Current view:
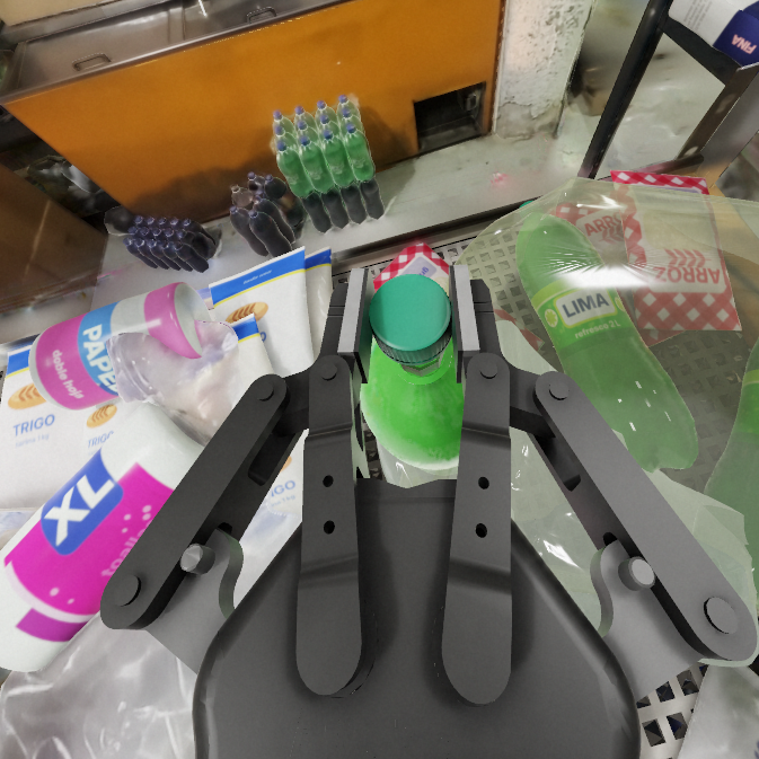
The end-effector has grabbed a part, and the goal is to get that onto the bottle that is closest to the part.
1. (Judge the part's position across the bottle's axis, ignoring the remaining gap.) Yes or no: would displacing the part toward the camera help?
No
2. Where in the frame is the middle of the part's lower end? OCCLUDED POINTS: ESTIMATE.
(413, 325)
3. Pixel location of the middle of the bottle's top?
(418, 344)
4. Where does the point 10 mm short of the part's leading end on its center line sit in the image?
(410, 316)
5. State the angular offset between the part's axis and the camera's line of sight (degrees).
21
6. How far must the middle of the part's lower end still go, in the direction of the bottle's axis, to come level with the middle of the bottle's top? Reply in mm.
46 mm
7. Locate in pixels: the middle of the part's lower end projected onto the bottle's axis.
(408, 309)
